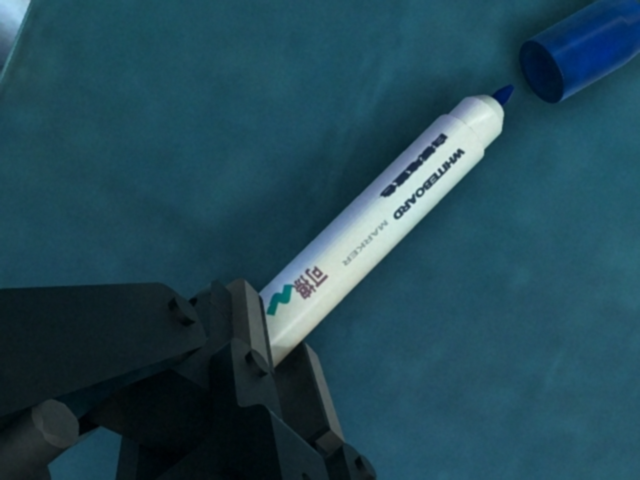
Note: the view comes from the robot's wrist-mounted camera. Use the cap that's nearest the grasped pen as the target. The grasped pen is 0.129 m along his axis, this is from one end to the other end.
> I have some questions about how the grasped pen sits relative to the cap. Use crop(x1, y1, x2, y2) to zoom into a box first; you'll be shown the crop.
crop(370, 20, 620, 270)
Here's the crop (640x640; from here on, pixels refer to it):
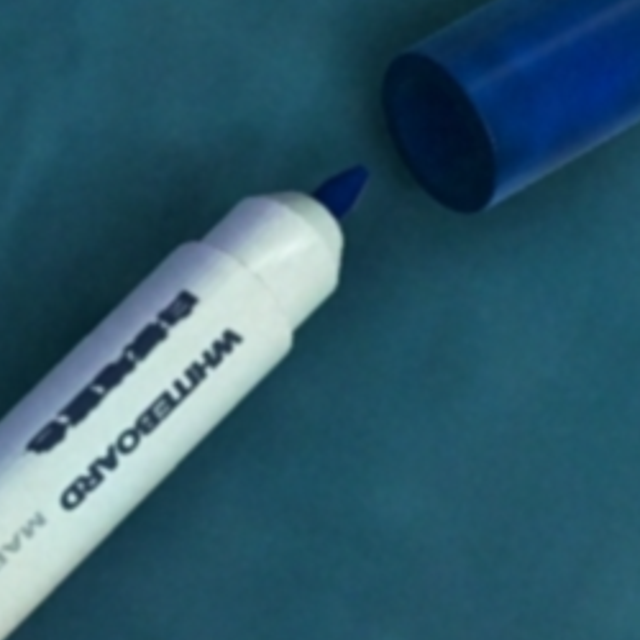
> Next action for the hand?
Tilt the grasped pen's tail end 14° toward the top of the picture and 7° away from the viewer, pivoting on its leading end. Shift the grasped pen 5.0 mm away from the viewer. Then guide it straight in.
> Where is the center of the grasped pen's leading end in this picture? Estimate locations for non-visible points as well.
(361, 171)
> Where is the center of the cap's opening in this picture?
(435, 136)
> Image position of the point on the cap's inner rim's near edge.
(464, 119)
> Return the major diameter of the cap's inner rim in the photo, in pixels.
127
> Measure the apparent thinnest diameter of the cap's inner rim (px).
65
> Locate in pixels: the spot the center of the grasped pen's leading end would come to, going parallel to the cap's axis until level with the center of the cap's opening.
(453, 119)
